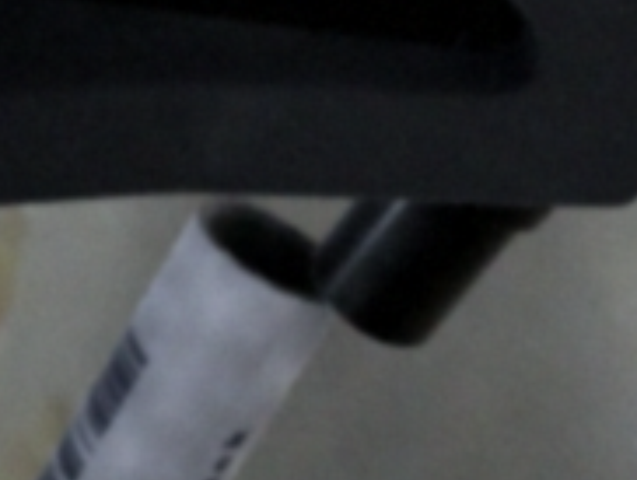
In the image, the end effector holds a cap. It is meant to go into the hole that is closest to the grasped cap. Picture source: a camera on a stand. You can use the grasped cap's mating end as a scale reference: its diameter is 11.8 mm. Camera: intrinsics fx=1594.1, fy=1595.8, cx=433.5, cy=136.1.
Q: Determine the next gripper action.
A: Swing the cap's back end 4.6° to the left and 7.1° further from the camera, pivoting on its leading end. Move the cap 8.6 mm to the left and 0.9 mm further from the camera. Then slide it straight in.
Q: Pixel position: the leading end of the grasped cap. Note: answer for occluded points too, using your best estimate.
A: (370, 297)
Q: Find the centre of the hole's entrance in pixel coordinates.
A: (275, 248)
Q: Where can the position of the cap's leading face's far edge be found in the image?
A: (387, 267)
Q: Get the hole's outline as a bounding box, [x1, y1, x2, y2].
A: [208, 203, 339, 296]
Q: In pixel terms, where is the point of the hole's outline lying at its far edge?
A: (291, 226)
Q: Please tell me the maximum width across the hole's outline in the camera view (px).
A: 148 px
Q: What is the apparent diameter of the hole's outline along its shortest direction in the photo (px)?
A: 57 px
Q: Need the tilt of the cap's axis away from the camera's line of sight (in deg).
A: 61.1°
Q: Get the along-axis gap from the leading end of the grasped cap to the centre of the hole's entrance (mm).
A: 1.2 mm
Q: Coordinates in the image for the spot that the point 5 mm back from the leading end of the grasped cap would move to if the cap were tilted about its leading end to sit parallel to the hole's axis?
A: (402, 248)
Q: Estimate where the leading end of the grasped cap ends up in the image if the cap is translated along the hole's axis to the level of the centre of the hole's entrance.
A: (362, 309)
